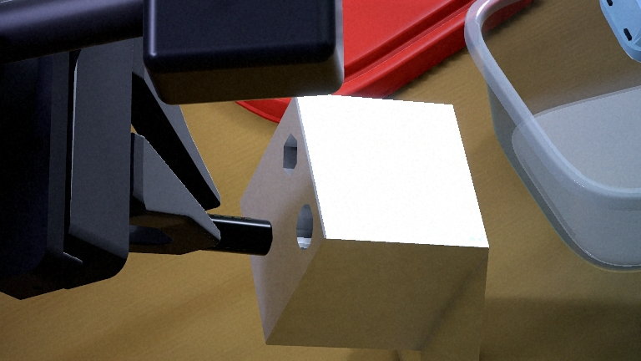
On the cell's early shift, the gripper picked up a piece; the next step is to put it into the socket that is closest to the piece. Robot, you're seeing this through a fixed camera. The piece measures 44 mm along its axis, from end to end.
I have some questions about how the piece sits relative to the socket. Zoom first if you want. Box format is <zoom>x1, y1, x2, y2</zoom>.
<zoom>210, 150, 360, 300</zoom>
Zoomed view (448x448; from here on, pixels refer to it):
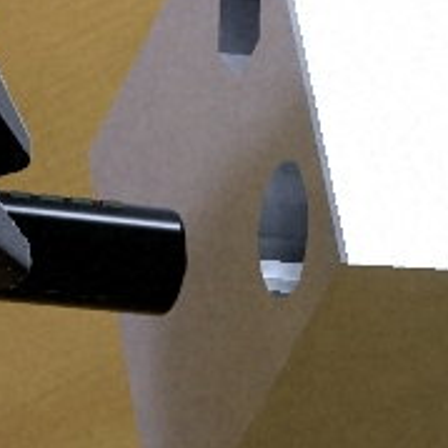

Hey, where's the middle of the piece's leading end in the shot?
[182, 263]

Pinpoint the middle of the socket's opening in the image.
[283, 228]

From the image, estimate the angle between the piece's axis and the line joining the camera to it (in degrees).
70.5

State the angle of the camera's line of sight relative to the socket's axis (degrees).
69.2

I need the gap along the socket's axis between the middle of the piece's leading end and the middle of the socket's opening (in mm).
9.9

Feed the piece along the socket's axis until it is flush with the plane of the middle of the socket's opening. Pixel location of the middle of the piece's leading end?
[281, 269]

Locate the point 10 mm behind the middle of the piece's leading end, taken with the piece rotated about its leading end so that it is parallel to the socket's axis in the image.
[81, 258]

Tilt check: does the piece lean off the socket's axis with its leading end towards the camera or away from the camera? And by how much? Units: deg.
0.5 deg towards

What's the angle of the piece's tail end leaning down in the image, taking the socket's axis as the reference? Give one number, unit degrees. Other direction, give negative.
-2.2

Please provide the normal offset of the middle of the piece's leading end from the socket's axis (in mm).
3.8
